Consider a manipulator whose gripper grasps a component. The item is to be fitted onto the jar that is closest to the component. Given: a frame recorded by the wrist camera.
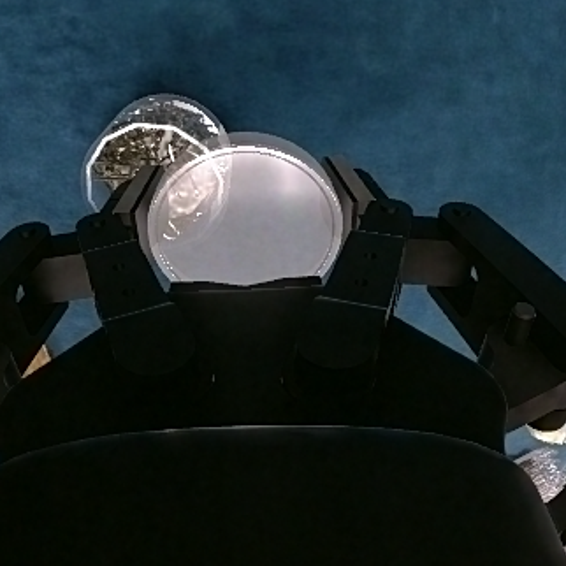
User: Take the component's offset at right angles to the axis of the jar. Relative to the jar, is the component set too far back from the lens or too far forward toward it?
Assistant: Too far forward toward the lens, 8.5 mm.
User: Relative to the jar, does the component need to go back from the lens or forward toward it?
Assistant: Back from the lens, 8.5 mm.
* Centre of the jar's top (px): (153, 190)
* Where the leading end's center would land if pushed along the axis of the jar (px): (245, 187)
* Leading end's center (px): (244, 220)
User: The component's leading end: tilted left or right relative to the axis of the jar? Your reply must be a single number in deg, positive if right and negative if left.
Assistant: -1
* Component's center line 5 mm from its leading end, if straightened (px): (244, 229)
